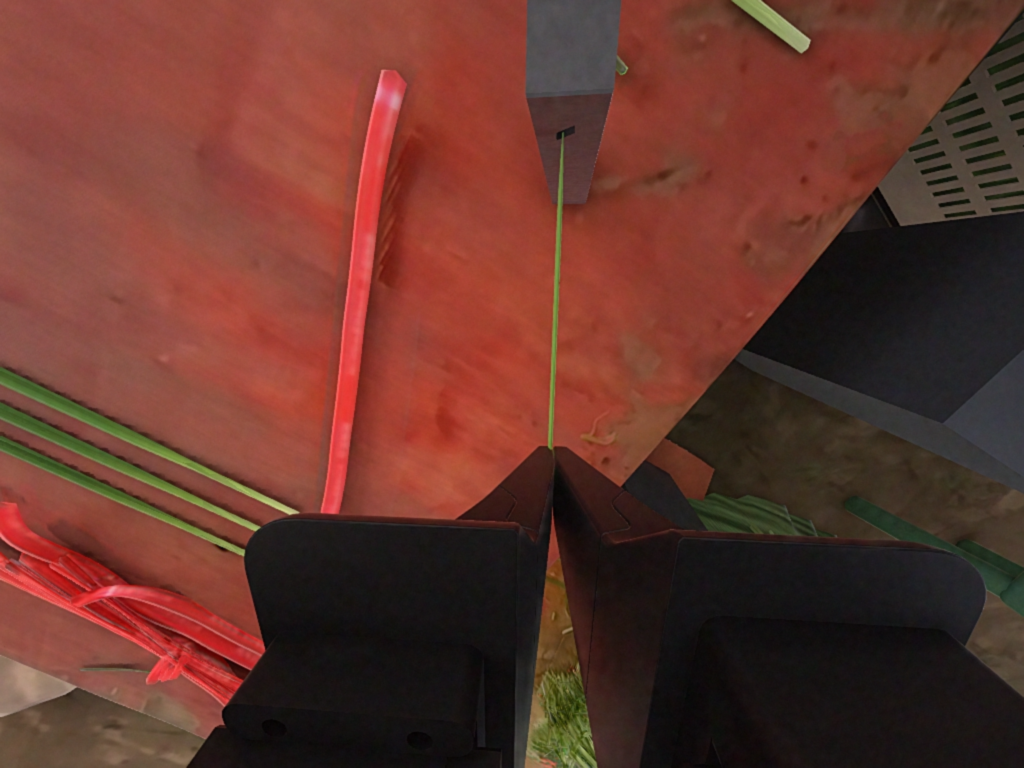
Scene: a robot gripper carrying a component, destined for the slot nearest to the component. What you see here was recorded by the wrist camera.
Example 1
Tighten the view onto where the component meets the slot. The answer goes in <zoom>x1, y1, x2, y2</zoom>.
<zoom>470, 100, 630, 260</zoom>
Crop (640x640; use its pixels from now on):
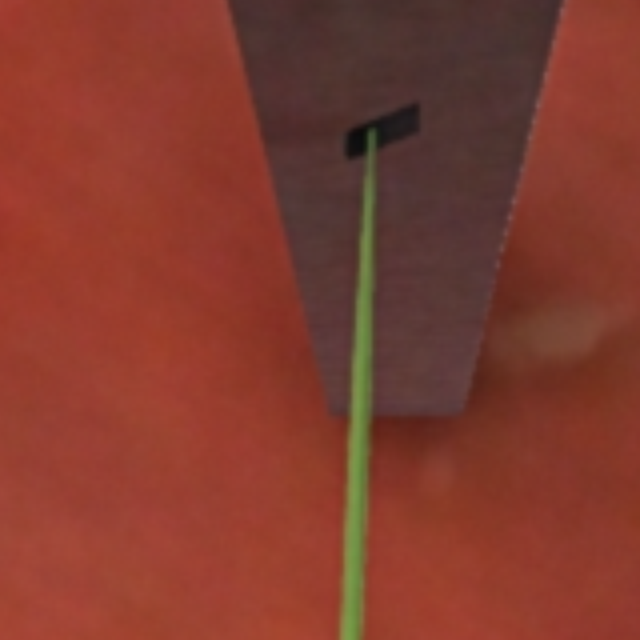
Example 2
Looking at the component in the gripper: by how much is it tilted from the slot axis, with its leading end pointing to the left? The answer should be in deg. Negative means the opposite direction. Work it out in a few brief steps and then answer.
Leading end at (372,127)
20 mm back along its center line: (357,486)
If it were straight, that would be at (354,491)
The difference has a component of 2.4 px to the right
At about 15.75 px/mm, that's 2.4 / 15.75 = 0.2 mm
Its tail end leans asin(0.2 / 20) = 1° that way, so its leading end points to the left
=> 1
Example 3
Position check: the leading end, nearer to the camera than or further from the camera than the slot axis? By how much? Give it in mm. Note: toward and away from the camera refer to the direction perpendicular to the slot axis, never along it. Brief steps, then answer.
Leading end at (372,127), slot at (380,133)
Gap along the axis ≈ 0.4 mm
Pushed straight in, it lands at (372,119)
Its miss has a component of 14.2 px nearer to the camera
Scale that way ≈ 6.11 px/mm
Offset = 14.2 / 6.11 = 2.3 mm
=> Nearer, 2.3 mm
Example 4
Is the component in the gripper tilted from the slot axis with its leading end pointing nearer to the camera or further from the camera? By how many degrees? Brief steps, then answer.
If it were straight, the component would be seen about 72° from end-on
It's seen about 68° from end-on
Its tail end leans 72 - 68 = 4° nearer to the camera, so its leading end points further from the camera
=> Further, 4°
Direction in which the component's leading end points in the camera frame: [0.01, -0.97, -0.23]
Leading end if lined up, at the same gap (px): (379,141)
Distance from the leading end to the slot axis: 2.4 mm
